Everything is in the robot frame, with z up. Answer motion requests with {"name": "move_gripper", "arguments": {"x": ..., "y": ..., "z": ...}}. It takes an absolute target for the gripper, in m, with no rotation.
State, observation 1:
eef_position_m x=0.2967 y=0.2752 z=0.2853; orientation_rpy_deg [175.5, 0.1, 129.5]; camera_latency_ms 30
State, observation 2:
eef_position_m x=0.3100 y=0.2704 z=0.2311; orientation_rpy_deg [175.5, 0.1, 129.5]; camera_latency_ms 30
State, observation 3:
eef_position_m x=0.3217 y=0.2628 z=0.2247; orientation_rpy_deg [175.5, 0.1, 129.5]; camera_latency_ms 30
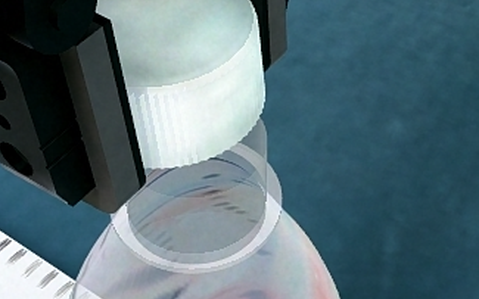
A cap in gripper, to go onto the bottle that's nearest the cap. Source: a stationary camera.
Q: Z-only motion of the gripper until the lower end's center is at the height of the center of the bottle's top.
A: {"name": "move_gripper", "arguments": {"x": 0.3217, "y": 0.2628, "z": 0.2007}}
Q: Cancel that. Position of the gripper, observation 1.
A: x=0.2967 y=0.2752 z=0.2853
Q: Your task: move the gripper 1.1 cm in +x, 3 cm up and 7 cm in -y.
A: {"name": "move_gripper", "arguments": {"x": 0.3327, "y": 0.1928, "z": 0.2547}}
